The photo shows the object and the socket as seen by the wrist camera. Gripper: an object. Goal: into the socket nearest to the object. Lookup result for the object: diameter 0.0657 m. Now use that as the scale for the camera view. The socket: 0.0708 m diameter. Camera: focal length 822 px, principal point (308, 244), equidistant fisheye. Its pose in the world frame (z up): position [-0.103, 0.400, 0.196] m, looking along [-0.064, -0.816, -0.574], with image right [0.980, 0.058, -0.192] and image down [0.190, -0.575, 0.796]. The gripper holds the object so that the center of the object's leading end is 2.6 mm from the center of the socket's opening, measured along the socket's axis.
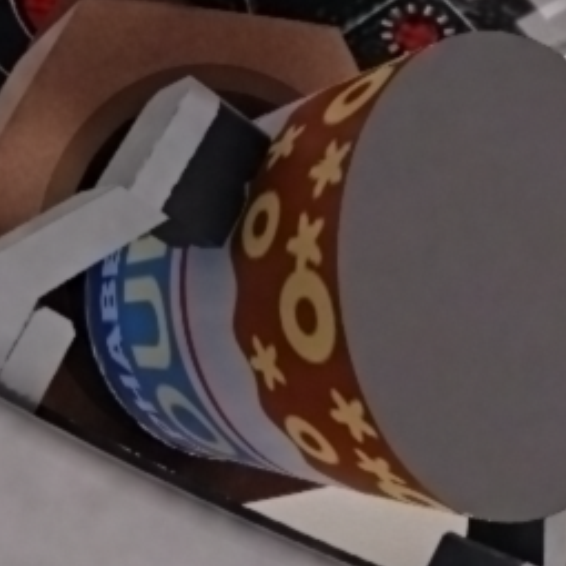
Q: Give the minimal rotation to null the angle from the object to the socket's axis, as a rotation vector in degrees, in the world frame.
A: [3, -2, -1]

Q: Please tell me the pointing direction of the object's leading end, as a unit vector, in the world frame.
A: [-0.58, -0.76, -0.29]

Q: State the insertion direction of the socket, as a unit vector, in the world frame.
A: [-0.59, -0.73, -0.35]

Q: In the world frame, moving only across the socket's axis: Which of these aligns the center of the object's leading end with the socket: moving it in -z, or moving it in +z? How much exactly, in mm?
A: -z, 7 mm

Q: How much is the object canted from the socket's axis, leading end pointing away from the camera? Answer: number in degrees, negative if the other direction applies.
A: -1

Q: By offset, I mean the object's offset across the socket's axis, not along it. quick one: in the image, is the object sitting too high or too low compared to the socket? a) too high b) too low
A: b

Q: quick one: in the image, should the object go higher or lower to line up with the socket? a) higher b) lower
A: a

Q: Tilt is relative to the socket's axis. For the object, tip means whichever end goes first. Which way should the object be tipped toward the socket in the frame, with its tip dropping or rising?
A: rising

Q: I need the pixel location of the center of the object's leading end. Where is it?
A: (236, 299)

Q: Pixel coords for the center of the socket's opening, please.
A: (228, 257)

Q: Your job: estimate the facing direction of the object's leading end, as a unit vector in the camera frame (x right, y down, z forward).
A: [-0.56, 0.10, 0.83]

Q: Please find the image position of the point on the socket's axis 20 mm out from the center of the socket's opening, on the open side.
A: (278, 255)

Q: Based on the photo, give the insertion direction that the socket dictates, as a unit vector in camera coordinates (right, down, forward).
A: [-0.55, 0.03, 0.83]

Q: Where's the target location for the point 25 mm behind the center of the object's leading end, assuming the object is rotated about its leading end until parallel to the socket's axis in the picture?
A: (302, 303)

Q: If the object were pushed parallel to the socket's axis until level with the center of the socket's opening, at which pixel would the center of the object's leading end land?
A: (230, 299)
